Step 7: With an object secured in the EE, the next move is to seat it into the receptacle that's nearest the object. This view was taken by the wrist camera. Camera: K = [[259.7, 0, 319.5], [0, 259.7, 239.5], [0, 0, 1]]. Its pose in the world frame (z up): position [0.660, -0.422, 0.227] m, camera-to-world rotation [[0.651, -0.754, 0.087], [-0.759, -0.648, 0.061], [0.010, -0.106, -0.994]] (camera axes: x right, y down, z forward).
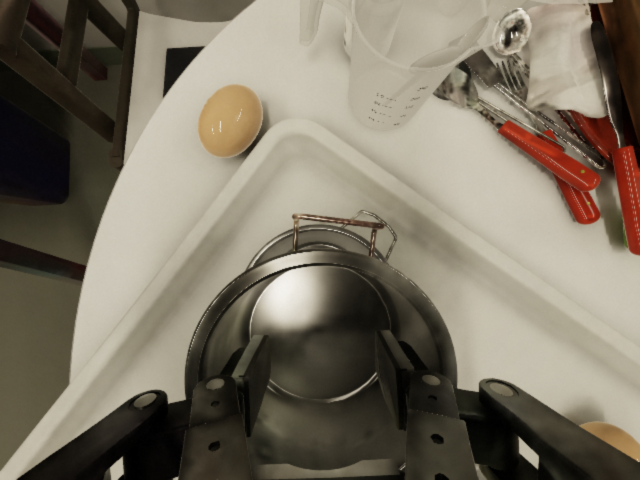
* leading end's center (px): (320, 332)
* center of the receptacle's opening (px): (319, 305)
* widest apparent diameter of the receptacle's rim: 157 px
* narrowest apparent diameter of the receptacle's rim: 152 px
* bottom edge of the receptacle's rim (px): (319, 387)
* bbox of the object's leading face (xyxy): [243, 256, 395, 404]
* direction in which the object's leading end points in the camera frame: [-0.01, -0.08, 1.00]
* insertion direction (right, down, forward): [-0.01, 0.11, 0.99]
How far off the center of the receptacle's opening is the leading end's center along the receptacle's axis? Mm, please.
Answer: Can't tell exactly when looking along the axis: probably 5 to 22 mm. A side view would settle it.
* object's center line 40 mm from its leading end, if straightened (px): (321, 357)
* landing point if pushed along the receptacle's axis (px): (320, 328)
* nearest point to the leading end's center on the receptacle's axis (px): (319, 308)
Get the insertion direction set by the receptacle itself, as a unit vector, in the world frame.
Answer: [0.00, 0.00, -1.00]
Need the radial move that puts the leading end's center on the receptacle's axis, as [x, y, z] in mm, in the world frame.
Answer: [9.3, 8.6, 0.0]
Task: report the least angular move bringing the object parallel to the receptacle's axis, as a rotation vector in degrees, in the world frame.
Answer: [-7, 8, 0]
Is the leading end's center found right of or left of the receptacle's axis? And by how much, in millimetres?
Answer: right, 0.5 mm
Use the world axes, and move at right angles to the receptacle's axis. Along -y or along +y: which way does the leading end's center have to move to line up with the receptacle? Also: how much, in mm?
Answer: +y, 8.6 mm
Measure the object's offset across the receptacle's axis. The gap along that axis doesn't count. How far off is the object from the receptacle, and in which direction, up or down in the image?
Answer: 12.7 mm down
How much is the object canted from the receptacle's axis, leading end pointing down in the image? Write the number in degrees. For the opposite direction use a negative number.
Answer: -11
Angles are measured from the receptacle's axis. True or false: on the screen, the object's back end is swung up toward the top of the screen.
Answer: False
